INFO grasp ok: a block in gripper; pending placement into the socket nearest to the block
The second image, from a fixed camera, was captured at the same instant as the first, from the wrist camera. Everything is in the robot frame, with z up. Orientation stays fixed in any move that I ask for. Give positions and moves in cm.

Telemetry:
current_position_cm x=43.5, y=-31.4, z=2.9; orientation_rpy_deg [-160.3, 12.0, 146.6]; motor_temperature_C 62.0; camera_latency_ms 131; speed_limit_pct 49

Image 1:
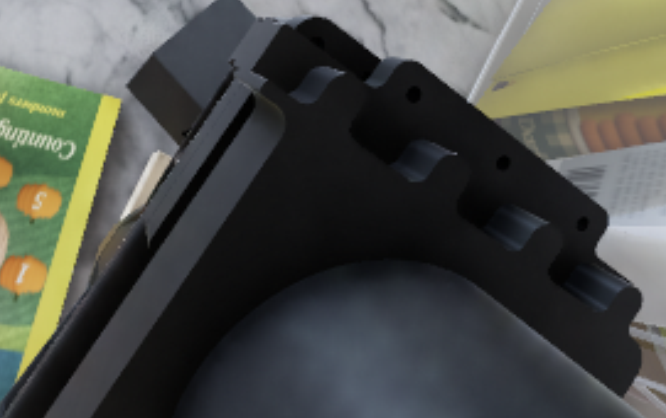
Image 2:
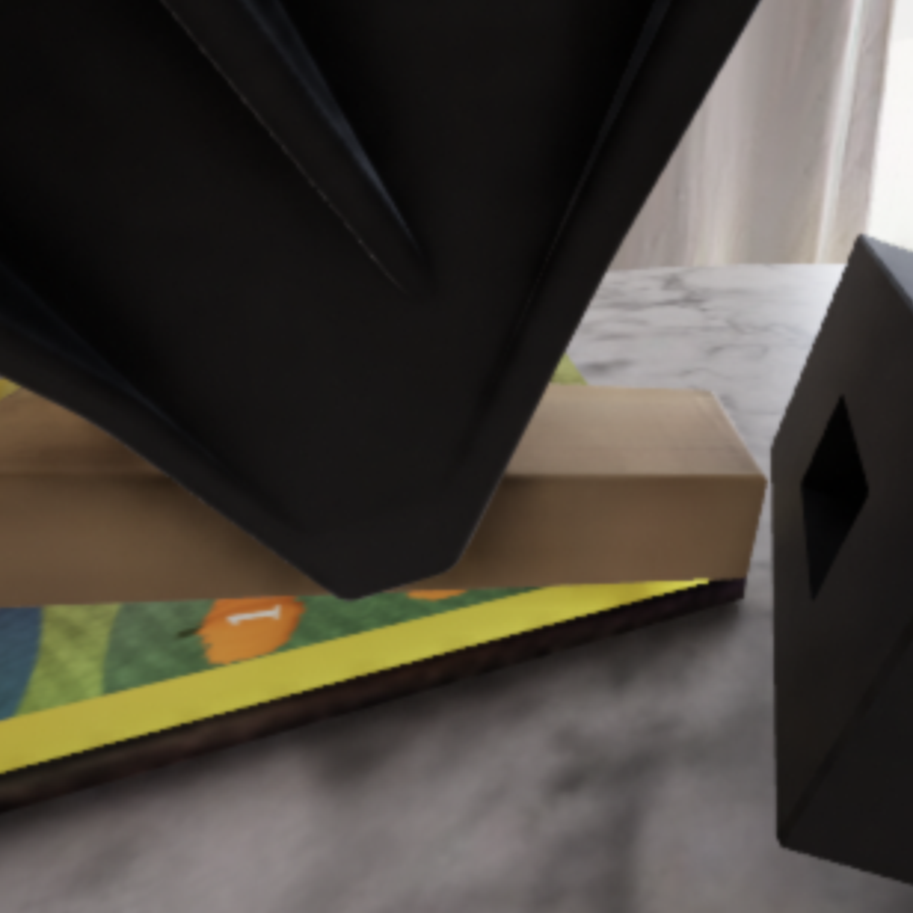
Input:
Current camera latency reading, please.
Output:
131 ms
